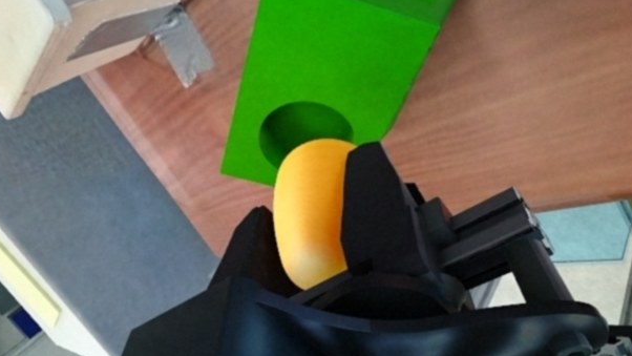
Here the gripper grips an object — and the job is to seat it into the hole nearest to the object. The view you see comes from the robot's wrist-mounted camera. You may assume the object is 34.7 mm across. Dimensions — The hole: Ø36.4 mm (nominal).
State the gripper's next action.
Tilt the object's back end 5 degrees right and 12 degrees to the far side, pivoting on its leading end. Shift the object 9.0 mm left and 4.0 mm to the far side. Then push it straight in.
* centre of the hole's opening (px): (306, 141)
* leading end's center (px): (330, 185)
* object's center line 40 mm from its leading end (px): (316, 268)
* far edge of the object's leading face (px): (326, 228)
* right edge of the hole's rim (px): (354, 144)
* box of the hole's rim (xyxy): [258, 101, 354, 177]
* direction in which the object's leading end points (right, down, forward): [0.12, -0.48, 0.87]
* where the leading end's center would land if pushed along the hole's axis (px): (331, 134)
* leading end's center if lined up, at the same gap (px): (302, 193)
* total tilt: 13 degrees
